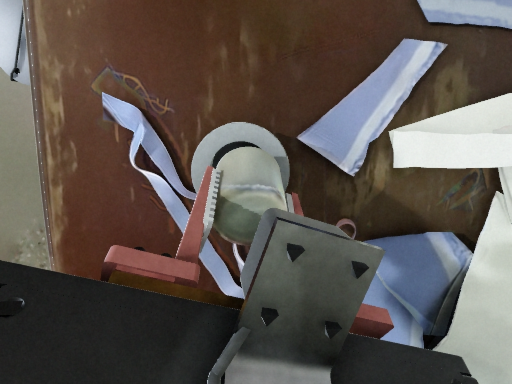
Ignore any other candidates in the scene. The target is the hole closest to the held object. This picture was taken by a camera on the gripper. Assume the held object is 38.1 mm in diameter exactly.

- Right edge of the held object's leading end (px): [279, 174]
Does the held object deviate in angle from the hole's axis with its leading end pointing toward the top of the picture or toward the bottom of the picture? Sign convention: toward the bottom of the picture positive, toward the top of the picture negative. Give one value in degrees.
-20.9
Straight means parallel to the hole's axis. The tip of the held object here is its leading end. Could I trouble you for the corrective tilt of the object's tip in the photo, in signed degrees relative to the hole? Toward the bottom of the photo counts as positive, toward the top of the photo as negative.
+20.9°
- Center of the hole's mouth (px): [240, 173]
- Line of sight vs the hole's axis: 9.8°
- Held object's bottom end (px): [247, 174]
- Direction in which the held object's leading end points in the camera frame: [-0.03, -0.56, 0.83]
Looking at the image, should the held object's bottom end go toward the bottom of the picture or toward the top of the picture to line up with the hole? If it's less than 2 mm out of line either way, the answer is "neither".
neither
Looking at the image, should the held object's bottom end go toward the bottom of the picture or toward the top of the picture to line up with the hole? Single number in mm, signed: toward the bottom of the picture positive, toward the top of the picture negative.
0
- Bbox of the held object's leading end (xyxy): [215, 145, 279, 200]
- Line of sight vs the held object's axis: 31.0°
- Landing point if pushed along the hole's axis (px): [247, 172]
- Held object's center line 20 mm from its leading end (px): [248, 193]
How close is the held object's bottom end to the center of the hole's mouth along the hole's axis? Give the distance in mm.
Unclear from nearly end-on: roughly 2 to 21 mm. A look from the side would settle it.
